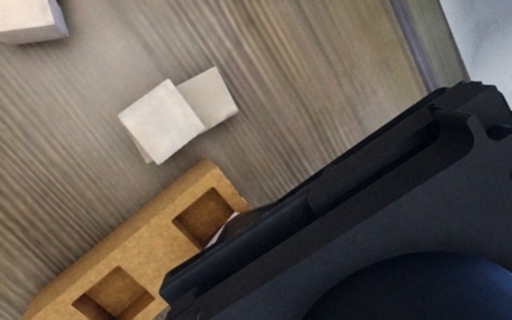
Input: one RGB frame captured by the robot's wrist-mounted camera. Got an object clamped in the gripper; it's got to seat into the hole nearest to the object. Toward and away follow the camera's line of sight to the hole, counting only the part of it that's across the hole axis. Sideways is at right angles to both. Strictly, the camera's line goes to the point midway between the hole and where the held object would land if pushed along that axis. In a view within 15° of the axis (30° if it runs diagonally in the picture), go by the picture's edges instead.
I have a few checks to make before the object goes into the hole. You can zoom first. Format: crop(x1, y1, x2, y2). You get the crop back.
crop(140, 110, 340, 310)
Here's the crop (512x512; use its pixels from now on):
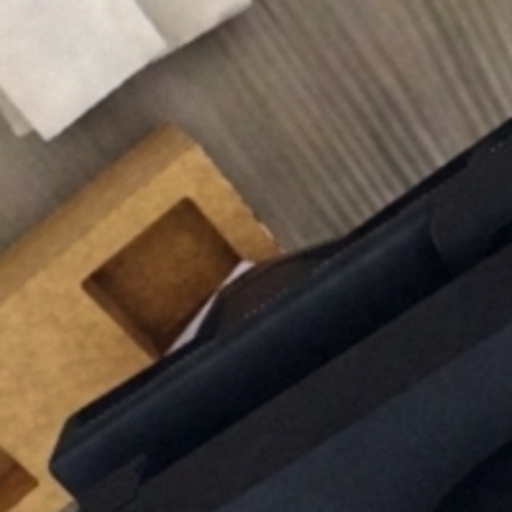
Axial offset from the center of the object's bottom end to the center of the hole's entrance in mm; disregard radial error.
8 mm
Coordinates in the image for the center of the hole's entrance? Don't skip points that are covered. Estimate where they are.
(175, 285)
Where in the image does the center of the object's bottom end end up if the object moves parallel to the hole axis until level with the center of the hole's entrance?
(236, 337)
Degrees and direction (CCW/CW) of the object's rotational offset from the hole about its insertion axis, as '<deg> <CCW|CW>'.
5.1 CCW
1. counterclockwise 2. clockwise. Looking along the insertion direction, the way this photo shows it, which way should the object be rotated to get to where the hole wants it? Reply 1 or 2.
2
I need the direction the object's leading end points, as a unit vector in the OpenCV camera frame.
[-0.45, 0.07, 0.89]
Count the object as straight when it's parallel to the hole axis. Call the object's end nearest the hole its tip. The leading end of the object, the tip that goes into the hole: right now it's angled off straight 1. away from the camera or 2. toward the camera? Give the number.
1
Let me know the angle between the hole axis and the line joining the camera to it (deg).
22.5
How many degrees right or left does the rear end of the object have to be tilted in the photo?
13.2° left.
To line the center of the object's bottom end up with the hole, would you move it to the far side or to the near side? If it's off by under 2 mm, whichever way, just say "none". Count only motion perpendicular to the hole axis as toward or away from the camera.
Near side
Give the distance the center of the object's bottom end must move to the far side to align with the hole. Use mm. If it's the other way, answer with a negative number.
-19
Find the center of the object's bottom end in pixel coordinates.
(246, 352)
